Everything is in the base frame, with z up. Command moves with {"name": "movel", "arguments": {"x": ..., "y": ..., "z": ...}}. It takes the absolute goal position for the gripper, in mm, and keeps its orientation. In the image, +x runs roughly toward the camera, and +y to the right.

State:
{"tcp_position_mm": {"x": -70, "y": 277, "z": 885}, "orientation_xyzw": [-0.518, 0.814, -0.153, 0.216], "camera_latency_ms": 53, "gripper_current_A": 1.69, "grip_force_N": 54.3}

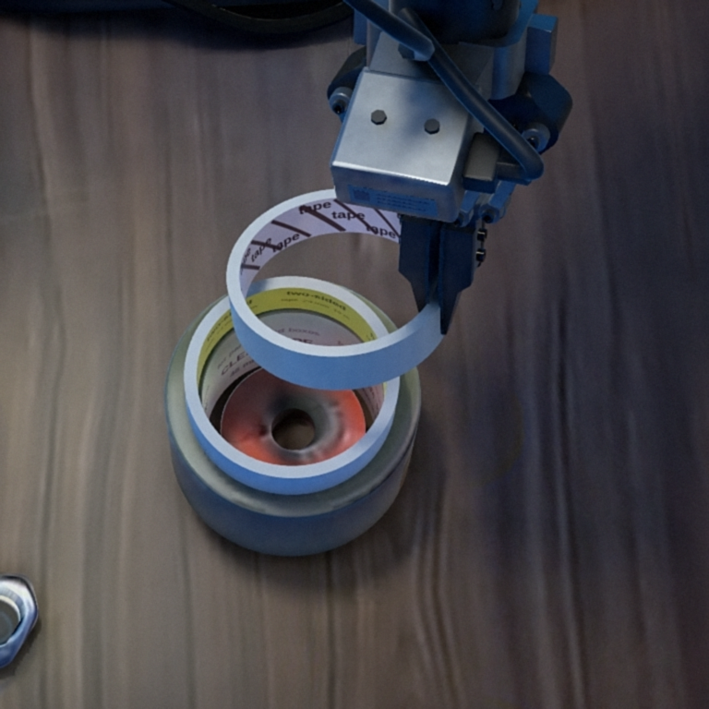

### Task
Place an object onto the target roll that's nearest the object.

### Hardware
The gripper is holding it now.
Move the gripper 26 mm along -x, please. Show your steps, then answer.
Now at {"x": -70, "y": 277, "z": 885}
Move by {"x": -26, "y": 0, "z": 0}
x: -70 - 26 = -96
y: 277 + 0 = 277
z: 885 + 0 = 885
So: {"name": "movel", "arguments": {"x": -96, "y": 277, "z": 885}}
